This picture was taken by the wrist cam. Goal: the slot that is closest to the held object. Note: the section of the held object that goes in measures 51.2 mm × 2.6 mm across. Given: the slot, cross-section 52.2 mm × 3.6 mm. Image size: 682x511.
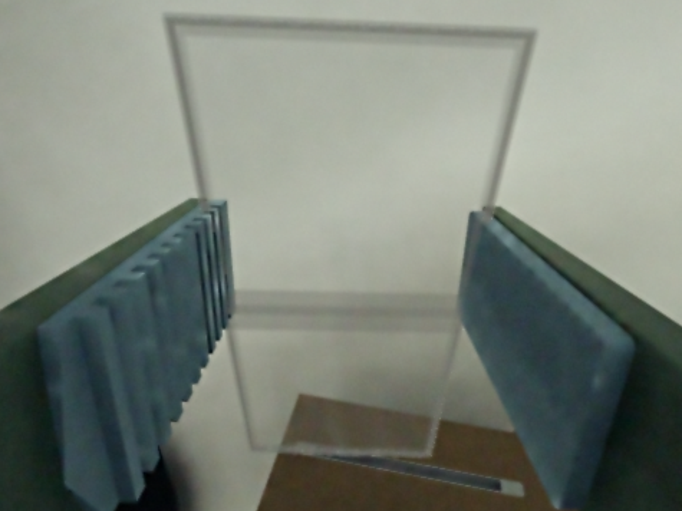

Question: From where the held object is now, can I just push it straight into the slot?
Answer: No. Tilt the held object's tail end 2.3° away from the camera, pivoting on its leading end. Roll it 9.9° clockwise, as seen from its tail end. Shift the held object 19 mm right. Then guide it straight in.
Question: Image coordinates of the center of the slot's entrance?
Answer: [405, 467]
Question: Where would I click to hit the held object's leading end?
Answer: [340, 453]
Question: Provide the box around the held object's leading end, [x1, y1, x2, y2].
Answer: [252, 447, 429, 458]
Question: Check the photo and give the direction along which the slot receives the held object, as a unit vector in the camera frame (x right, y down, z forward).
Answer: [-0.05, 0.85, 0.52]
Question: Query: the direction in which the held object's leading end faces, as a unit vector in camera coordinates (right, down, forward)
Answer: [-0.04, 0.83, 0.56]
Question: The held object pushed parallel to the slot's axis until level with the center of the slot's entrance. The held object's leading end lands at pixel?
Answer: [340, 457]
